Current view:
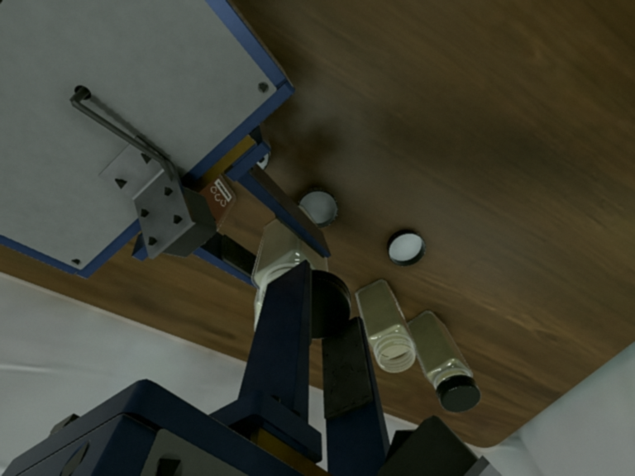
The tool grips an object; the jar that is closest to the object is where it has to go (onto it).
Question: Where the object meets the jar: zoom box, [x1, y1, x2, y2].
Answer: [230, 200, 400, 370]
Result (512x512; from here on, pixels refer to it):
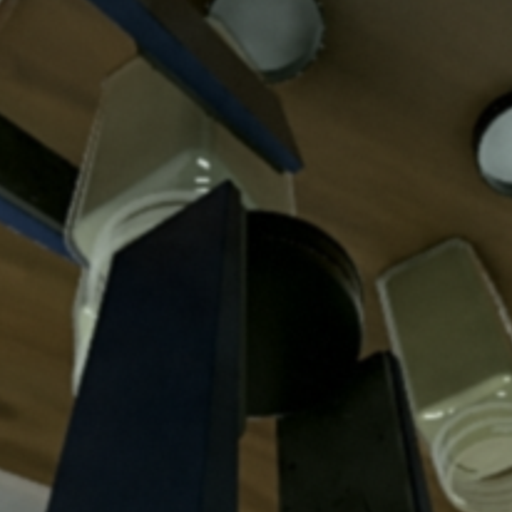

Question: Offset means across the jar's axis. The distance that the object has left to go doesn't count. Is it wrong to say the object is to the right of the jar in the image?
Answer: No

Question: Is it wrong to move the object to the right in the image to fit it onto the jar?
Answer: Yes

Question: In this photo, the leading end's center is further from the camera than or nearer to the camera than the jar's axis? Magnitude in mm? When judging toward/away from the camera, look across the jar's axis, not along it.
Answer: 7 mm nearer

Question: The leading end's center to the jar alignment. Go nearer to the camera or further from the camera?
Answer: further

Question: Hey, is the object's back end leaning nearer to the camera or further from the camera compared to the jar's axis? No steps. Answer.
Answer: further

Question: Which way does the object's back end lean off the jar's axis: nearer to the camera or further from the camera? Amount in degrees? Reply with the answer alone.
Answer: 5° further

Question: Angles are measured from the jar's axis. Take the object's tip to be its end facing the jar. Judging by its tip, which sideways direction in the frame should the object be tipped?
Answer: Left

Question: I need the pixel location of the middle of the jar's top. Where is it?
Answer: (180, 308)

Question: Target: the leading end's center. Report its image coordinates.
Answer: (254, 296)

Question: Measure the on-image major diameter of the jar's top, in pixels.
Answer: 181

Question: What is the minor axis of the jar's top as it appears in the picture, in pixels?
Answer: 147

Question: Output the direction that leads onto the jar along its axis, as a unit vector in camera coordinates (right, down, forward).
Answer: [-0.03, -0.43, 0.90]

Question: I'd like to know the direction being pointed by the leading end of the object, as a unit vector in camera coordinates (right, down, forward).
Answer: [0.02, -0.51, 0.86]

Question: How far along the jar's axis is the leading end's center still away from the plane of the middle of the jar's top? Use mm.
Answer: 5 mm

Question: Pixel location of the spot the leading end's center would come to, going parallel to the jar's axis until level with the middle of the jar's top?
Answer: (253, 280)

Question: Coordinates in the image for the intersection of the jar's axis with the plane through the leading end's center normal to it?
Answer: (178, 324)

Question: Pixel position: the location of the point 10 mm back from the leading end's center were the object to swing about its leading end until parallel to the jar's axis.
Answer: (255, 329)
